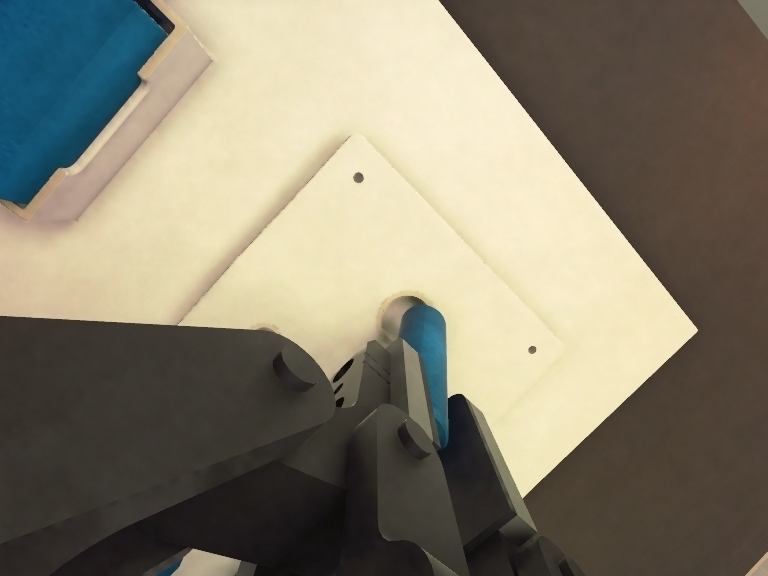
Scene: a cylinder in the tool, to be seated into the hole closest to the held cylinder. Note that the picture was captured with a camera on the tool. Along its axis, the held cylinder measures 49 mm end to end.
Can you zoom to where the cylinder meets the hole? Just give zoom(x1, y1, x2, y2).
zoom(340, 240, 470, 370)
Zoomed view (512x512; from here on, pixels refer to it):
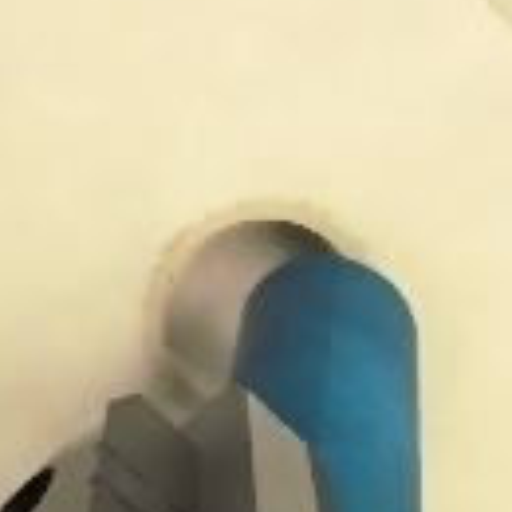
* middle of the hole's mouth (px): (261, 316)
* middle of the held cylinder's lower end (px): (328, 334)
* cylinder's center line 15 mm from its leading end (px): (318, 431)
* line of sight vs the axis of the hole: 22 degrees
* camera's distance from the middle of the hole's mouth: 12.9 cm
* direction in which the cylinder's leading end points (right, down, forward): [0.15, -0.40, 0.90]
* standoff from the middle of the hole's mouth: 4.9 mm
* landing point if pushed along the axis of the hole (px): (315, 316)
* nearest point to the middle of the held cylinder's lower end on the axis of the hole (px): (273, 334)
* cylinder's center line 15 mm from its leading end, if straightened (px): (376, 398)

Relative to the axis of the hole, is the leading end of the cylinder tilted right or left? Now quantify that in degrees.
right, 16 degrees

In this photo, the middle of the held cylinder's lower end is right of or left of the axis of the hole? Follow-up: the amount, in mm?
right, 4.9 mm

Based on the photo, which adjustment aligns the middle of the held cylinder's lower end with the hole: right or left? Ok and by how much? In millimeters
left, 4.9 mm

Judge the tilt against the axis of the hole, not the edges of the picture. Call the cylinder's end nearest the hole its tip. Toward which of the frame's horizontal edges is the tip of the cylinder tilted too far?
Toward the top edge
